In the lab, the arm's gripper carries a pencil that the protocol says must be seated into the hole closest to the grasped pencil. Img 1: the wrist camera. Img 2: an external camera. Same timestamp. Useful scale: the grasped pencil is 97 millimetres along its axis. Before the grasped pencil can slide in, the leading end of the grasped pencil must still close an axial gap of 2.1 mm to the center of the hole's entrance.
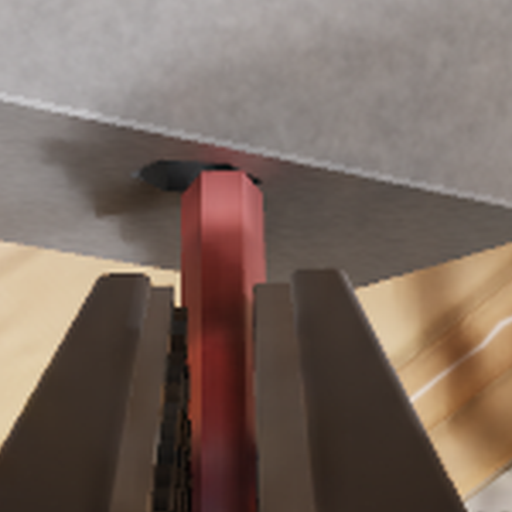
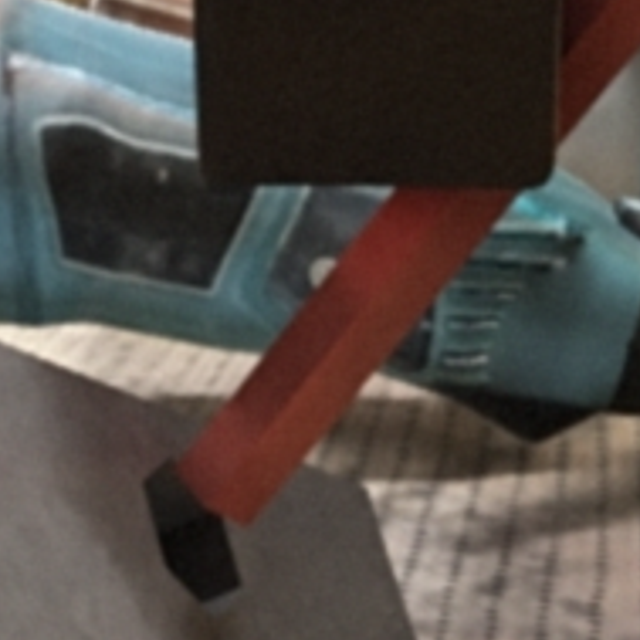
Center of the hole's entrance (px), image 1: [196, 177]
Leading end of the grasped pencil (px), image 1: [222, 195]
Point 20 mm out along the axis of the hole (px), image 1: [184, 384]
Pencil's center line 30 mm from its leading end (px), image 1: [224, 465]
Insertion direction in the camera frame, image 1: [0.06, -0.99, 0.16]
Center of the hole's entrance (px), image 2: [193, 536]
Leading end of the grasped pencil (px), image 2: [216, 490]
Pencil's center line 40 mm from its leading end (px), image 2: [583, 32]
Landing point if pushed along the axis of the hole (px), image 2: [192, 501]
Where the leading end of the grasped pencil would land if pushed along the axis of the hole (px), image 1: [223, 173]
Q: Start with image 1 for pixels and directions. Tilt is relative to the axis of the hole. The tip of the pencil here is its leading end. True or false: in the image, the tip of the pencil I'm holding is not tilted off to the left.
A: False
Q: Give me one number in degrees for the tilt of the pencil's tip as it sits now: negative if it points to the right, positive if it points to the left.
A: +3°
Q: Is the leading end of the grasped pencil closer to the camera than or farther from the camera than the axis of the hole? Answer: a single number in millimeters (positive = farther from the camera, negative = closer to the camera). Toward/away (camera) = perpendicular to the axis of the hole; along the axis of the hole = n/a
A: -1.9
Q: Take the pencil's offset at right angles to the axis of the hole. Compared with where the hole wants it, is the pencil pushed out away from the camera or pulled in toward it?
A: Pulled in
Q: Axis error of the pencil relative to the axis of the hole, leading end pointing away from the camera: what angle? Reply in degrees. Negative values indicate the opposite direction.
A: 25
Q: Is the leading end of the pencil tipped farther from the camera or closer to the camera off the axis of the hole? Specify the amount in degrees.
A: Farther, 25°
